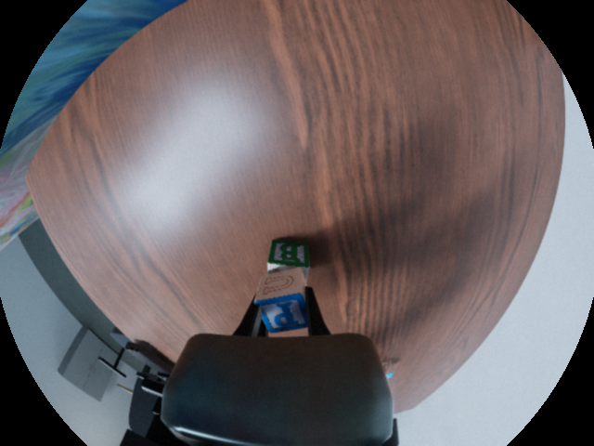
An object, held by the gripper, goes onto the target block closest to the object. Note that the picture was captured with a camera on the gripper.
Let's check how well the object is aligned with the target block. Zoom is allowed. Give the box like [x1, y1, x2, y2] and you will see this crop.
[250, 240, 350, 340]
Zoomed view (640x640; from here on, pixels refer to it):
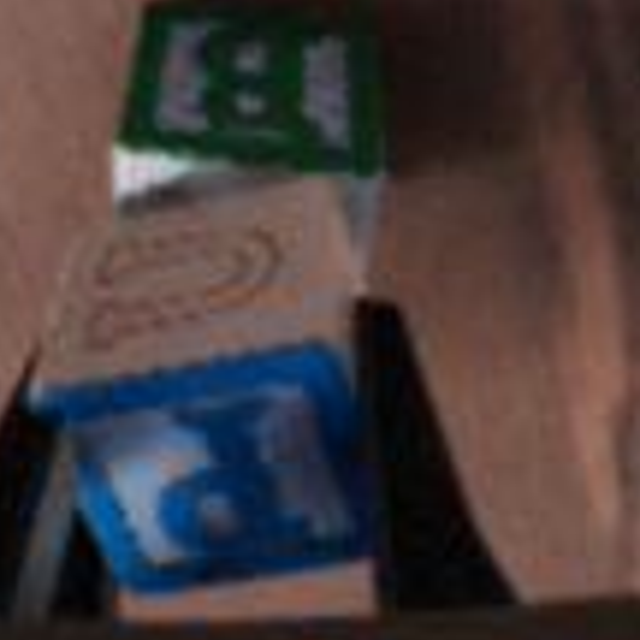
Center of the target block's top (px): (238, 255)
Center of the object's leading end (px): (236, 304)
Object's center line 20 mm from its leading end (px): (226, 416)
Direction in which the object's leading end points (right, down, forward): [0.01, -0.33, 0.94]
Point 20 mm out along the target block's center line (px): (228, 385)
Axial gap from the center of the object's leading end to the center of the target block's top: 5.1 mm
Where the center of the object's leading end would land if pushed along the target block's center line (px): (238, 273)
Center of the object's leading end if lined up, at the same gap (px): (236, 286)
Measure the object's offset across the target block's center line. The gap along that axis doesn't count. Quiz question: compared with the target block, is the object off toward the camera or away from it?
Away from it
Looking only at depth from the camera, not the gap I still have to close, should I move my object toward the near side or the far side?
Toward the near side.
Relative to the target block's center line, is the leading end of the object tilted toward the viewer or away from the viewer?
Away
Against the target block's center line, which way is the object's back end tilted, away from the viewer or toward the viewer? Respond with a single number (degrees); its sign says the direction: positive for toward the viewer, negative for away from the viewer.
10
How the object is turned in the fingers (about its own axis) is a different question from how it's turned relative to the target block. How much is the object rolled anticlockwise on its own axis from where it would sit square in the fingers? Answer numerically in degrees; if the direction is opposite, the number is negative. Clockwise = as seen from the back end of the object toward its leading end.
11
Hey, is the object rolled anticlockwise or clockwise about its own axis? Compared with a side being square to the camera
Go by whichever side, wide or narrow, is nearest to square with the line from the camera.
Anticlockwise
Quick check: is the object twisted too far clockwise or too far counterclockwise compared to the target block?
counterclockwise
